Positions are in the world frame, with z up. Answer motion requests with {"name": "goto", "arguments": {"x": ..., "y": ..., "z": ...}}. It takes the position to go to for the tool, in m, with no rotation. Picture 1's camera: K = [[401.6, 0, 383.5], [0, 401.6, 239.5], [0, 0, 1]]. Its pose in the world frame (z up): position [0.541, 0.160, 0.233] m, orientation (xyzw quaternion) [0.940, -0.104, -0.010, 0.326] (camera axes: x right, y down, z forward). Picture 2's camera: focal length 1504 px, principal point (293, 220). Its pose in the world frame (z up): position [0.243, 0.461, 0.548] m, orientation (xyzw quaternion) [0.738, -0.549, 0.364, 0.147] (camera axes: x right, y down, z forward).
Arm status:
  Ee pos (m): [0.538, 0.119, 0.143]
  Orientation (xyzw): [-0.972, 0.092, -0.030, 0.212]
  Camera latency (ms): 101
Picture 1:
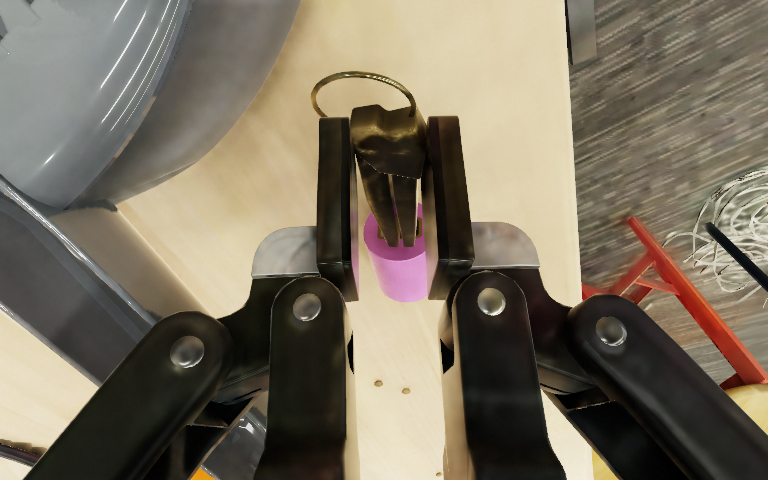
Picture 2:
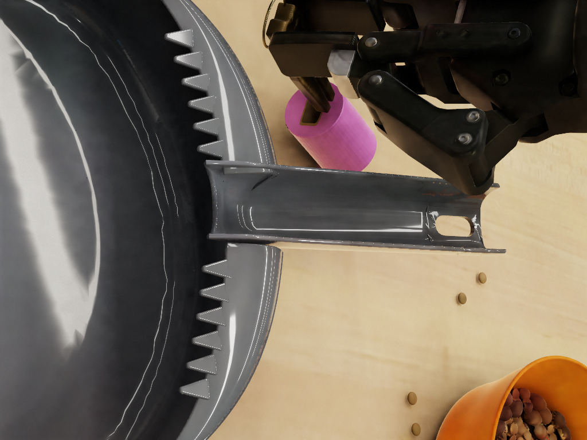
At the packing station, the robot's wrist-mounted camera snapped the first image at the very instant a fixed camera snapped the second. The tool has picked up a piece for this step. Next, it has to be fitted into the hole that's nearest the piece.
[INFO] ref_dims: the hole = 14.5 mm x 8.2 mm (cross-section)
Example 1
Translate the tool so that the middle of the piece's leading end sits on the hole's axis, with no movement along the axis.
{"name": "goto", "arguments": {"x": 0.538, "y": 0.121, "z": 0.136}}
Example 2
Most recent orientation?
[-0.972, 0.092, -0.030, 0.212]
